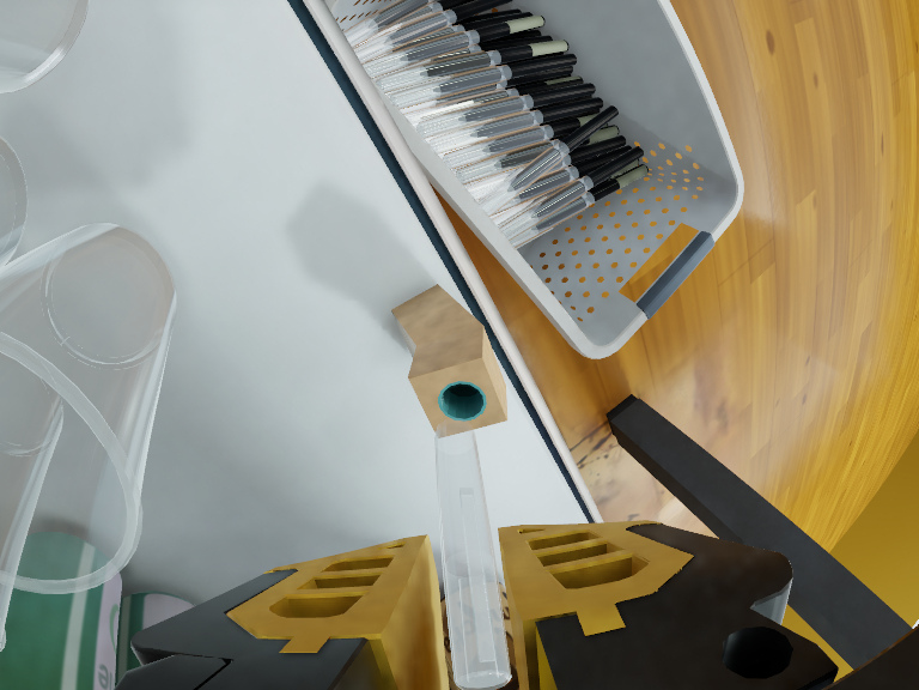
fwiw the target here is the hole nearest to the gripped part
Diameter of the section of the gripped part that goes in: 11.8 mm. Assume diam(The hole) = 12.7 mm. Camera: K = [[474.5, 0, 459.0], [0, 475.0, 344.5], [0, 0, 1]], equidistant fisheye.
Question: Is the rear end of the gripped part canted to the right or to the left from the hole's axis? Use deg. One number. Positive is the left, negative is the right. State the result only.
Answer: -8
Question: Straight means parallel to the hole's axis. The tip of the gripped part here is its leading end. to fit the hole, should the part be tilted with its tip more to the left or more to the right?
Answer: right
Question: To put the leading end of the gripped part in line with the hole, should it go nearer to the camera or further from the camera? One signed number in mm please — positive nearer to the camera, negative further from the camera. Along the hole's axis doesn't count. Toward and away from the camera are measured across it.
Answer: 4.1
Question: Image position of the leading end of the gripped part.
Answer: (454, 432)
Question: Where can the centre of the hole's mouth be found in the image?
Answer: (462, 401)
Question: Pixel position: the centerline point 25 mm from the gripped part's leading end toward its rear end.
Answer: (461, 497)
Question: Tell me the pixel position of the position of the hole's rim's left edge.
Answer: (440, 399)
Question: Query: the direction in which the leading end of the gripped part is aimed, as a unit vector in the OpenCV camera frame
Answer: [-0.08, -0.48, 0.87]
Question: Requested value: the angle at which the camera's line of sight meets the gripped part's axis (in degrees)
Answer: 40
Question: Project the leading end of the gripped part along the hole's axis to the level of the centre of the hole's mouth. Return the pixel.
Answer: (456, 412)
